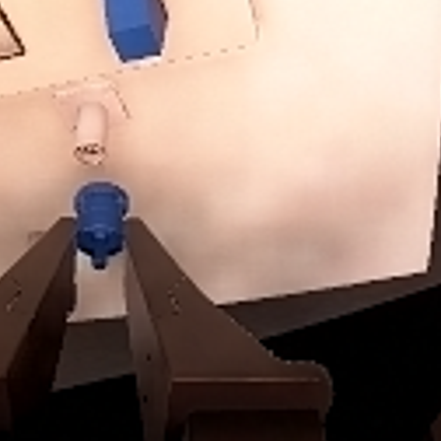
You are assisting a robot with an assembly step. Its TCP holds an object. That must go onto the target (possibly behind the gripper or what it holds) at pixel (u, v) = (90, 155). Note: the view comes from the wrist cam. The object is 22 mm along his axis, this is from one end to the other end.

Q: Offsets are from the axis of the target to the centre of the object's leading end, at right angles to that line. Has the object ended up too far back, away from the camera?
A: Yes
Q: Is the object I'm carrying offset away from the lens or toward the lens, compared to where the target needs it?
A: It's offset away from the lens.
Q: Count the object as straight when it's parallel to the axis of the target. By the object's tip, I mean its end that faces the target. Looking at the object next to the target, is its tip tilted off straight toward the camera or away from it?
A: Its tip is tilted off away from the camera.
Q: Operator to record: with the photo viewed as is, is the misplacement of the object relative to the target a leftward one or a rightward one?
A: Rightward
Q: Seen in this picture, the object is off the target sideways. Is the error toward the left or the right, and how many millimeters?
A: Toward the right, 3 mm
